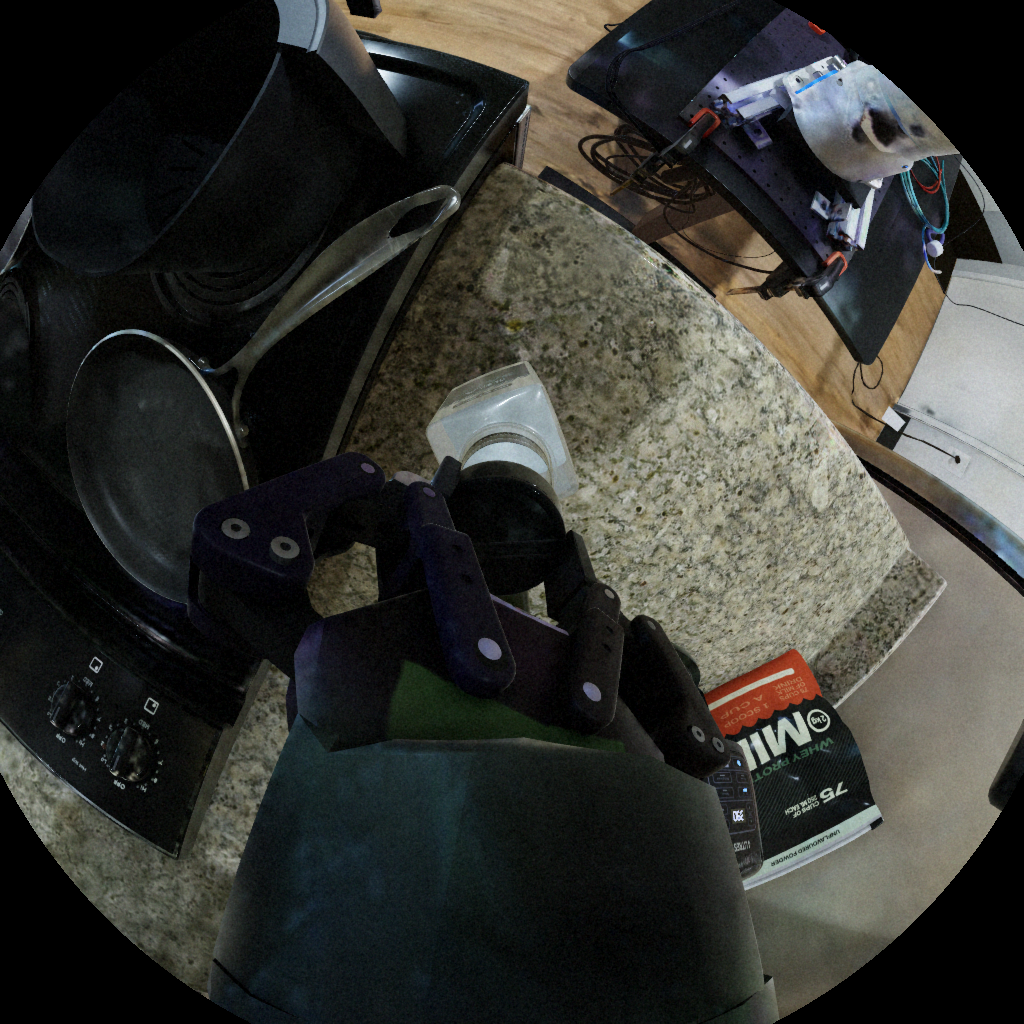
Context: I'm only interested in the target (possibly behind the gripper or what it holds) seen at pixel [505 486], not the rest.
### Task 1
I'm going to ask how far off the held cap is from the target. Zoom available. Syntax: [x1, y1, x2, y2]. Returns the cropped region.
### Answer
[390, 400, 620, 630]
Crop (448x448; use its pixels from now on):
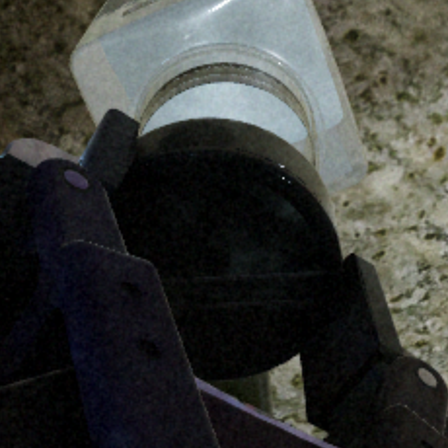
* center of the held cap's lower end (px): (212, 232)

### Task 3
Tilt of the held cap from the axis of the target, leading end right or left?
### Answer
right

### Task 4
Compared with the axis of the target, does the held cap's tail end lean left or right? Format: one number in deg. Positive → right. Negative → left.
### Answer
-3

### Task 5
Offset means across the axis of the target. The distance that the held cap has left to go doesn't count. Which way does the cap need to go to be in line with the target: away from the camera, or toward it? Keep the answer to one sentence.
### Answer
It needs to go toward the camera.

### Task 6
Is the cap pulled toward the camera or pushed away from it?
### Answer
pushed
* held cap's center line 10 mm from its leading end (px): (209, 255)
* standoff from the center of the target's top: 29 mm
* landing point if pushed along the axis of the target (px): (212, 178)
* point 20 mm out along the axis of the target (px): (225, 204)
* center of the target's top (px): (224, 168)
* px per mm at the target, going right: 4.0
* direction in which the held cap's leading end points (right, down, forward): [0.02, -0.46, 0.89]
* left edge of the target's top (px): (128, 169)
